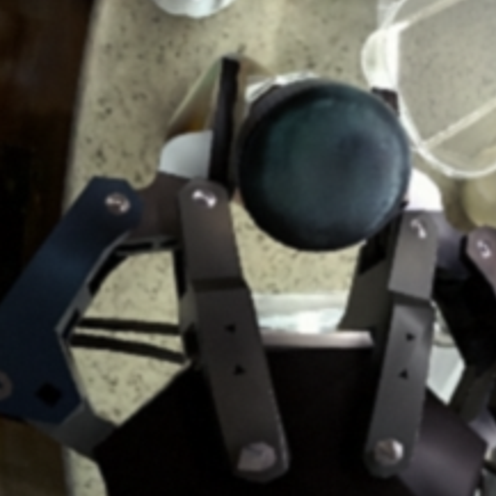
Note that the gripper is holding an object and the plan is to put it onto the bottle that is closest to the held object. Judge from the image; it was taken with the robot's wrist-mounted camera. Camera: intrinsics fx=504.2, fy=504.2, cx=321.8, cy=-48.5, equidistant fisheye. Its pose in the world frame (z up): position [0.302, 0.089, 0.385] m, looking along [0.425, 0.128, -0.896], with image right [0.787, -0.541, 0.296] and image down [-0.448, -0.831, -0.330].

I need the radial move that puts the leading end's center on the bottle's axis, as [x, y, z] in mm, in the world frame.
[2.7, 4.5, 0.0]
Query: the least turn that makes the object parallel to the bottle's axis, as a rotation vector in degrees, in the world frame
[-9, 10, 0]
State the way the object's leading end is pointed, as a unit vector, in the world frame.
[0.17, 0.15, -0.97]
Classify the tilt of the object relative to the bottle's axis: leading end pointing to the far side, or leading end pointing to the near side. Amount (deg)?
1° to the far side
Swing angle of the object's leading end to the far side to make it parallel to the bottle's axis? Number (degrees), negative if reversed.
-1
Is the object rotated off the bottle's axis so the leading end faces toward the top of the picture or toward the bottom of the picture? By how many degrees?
13° up
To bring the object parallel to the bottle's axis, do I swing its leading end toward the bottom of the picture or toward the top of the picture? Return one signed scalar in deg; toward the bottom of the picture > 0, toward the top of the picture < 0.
13
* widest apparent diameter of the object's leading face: 162 px
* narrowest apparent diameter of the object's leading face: 150 px
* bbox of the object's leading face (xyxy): [233, 76, 391, 231]
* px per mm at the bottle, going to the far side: 3.6
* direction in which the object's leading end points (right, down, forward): [-0.24, 0.12, 0.96]
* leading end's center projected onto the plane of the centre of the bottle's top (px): (303, 154)
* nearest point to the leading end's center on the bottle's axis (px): (314, 136)
